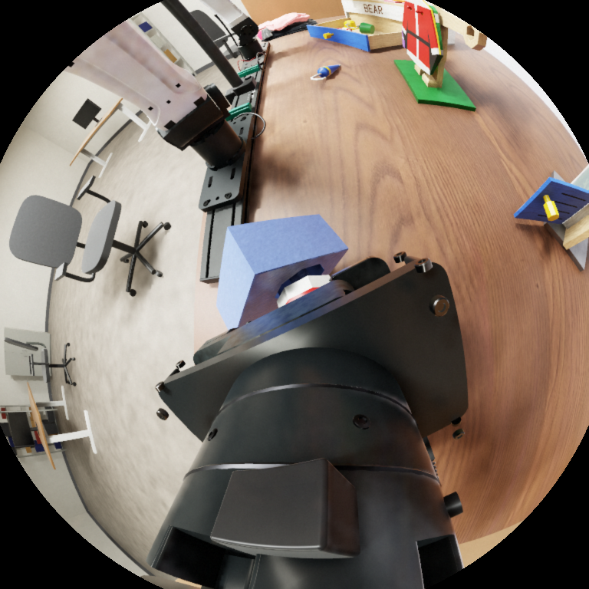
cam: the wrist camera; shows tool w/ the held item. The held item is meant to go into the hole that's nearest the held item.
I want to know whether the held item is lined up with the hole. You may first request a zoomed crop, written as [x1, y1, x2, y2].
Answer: [230, 240, 360, 370]
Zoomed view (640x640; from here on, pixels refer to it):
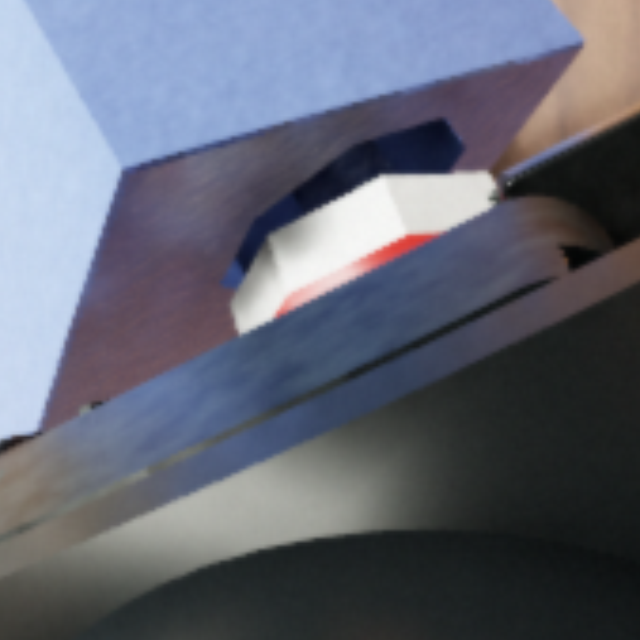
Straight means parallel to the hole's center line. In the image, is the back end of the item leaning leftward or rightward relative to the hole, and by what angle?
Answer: Leftward, 11°
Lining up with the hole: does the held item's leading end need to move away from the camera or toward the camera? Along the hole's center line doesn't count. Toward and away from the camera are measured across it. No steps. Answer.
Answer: away
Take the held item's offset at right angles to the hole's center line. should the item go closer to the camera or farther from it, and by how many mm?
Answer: farther from the camera, 10 mm
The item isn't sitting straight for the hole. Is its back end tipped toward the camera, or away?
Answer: Toward
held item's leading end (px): (376, 259)
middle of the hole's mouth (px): (347, 213)
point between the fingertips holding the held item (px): (428, 356)
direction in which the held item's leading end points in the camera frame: [-0.31, -0.83, 0.46]
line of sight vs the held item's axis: 63°
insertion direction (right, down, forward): [-0.52, -0.79, 0.31]
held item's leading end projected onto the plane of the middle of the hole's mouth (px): (333, 196)
